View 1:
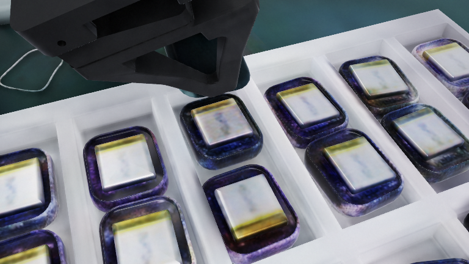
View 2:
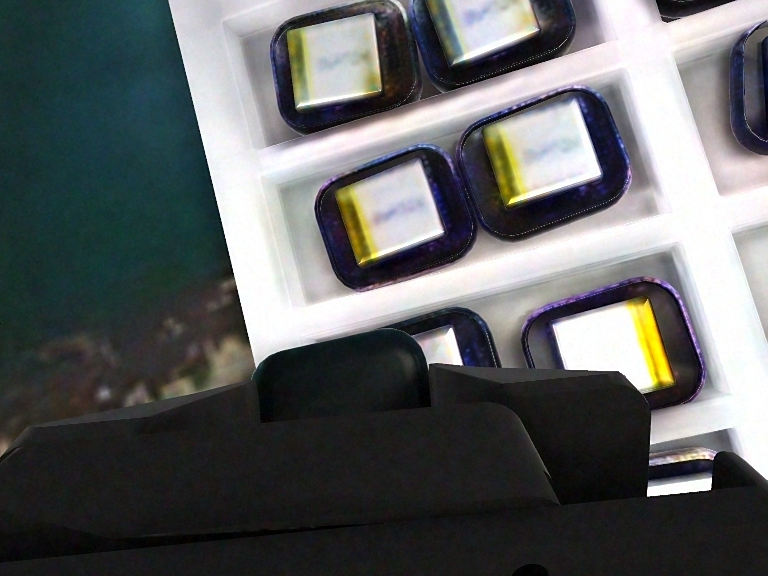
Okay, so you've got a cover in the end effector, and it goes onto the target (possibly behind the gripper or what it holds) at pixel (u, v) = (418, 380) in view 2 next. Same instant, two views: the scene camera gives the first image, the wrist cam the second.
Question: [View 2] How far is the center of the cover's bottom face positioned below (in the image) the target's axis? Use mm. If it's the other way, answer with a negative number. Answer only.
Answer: 6.0
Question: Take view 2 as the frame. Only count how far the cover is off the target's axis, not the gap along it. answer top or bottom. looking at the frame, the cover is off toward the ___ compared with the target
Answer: bottom
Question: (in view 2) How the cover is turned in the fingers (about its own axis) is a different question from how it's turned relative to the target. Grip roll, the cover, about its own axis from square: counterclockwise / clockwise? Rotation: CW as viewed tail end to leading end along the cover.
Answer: counterclockwise
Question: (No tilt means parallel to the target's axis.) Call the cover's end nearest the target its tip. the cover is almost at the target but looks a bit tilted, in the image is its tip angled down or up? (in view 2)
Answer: its tip is angled down.
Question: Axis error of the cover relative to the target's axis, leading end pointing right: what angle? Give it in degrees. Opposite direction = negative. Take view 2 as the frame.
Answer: -12
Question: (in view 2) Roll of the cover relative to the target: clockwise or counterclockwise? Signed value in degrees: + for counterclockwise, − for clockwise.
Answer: -3
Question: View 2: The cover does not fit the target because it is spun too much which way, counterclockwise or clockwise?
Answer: clockwise
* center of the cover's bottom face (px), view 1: (206, 58)
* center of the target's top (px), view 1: (221, 119)
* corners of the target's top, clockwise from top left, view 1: (189, 108), (233, 96), (254, 130), (208, 145)
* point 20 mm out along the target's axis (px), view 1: (220, 93)
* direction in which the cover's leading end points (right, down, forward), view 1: [-0.12, 0.50, 0.86]
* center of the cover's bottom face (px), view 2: (346, 413)
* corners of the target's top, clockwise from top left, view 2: (360, 350), (452, 323), (478, 411), (384, 436)
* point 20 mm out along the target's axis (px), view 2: (407, 386)
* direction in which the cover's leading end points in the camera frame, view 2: [-0.02, 0.15, 0.99]
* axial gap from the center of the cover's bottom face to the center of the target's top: 32.2 mm
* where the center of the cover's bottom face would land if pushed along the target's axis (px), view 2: (372, 399)
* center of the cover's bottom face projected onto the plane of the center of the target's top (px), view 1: (208, 103)
